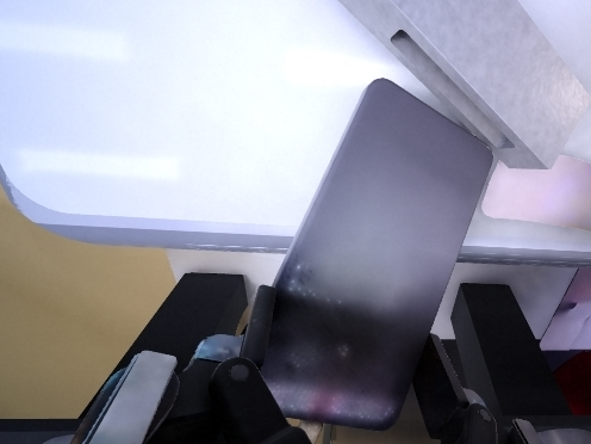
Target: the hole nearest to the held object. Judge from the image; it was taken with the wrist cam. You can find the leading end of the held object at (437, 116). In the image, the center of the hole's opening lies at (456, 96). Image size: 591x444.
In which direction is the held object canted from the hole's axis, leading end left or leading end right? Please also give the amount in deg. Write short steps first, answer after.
Leading end at (437, 116)
50 mm back along its center line: (400, 204)
If it were straight, that would be at (383, 195)
The difference has a component of 19.2 px right
At about 2.03 px/mm, that's 19.2 / 2.03 = 9.5 mm
Its back end leans asin(9.5 / 50) = 11° that way, so its leading end points left
Answer: left, 11 degrees
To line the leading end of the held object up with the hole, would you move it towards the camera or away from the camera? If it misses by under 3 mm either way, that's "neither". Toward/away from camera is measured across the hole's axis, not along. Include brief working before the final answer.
Leading end at (437, 116), hole at (456, 96)
Gap along the axis ≈ 6.8 mm
Pushed straight in, it lands at (443, 105)
Its miss has a component of 14.5 px away from the camera
Scale that way ≈ 0.98 px/mm
Offset = 14.5 / 0.98 = 14.8 mm
Answer: towards
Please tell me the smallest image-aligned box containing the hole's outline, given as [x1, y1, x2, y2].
[388, 27, 517, 148]
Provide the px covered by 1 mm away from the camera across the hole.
1.1
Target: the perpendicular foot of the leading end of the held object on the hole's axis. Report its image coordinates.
(448, 107)
